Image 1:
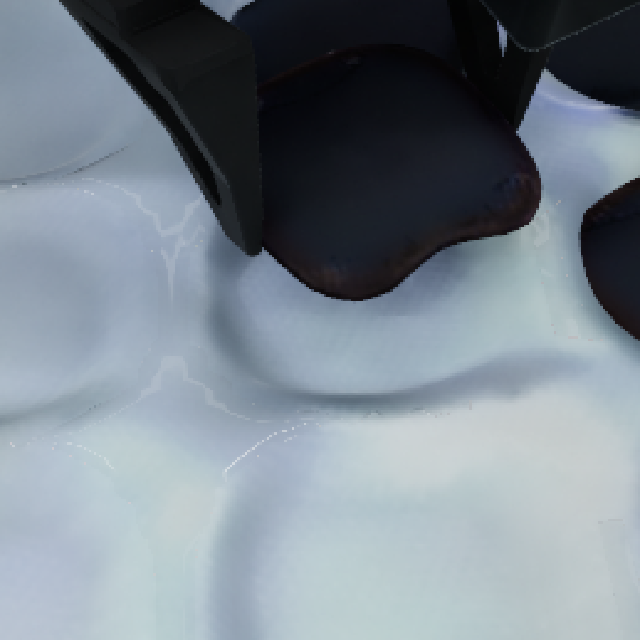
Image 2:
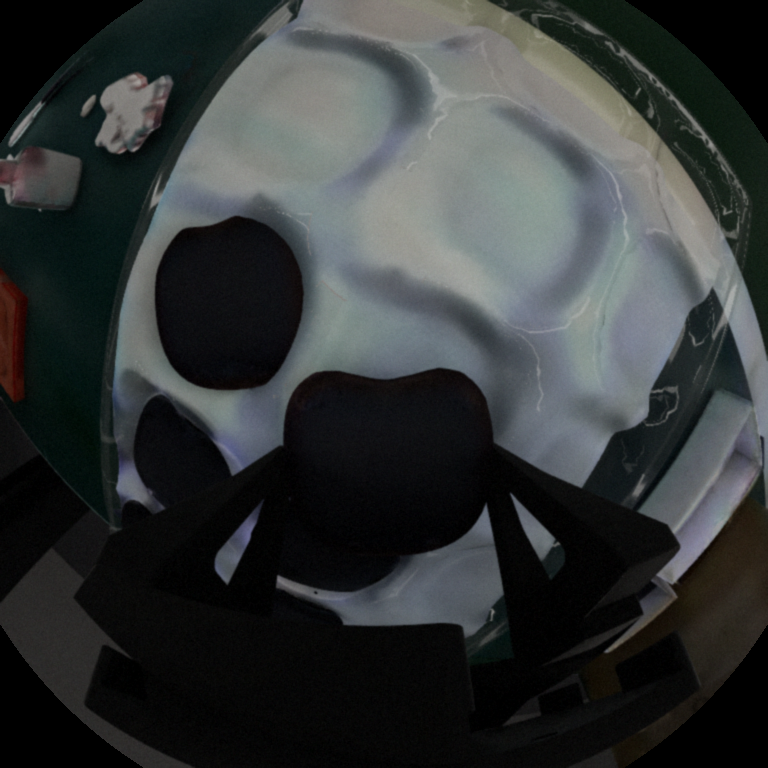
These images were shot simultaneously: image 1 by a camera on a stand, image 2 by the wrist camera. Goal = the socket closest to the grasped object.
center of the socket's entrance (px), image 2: (424, 415)
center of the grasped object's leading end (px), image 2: (386, 466)
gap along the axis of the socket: 21.1 mm
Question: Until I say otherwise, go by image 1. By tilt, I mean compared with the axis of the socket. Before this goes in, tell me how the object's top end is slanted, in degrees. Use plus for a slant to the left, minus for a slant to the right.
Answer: -5°
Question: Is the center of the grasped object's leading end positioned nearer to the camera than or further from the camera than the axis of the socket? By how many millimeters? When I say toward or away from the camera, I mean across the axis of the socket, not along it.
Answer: 18.1 mm further
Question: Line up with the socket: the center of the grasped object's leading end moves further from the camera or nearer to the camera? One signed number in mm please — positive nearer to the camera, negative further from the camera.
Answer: +18.1
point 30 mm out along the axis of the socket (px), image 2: (435, 450)
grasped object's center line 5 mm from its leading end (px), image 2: (386, 472)
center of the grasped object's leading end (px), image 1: (373, 169)
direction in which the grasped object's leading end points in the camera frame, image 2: [0.02, -0.14, 0.99]
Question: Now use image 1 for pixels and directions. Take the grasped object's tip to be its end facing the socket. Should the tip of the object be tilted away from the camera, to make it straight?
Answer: No
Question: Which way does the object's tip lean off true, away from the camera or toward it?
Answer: Away
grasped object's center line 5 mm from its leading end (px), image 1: (375, 156)
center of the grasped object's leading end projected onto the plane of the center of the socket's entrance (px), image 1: (373, 228)
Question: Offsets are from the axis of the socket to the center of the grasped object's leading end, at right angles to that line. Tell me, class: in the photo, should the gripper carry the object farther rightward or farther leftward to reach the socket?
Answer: It should carry it farther leftward.
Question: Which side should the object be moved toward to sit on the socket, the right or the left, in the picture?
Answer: left
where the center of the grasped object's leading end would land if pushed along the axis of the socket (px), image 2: (386, 440)
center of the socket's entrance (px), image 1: (346, 276)
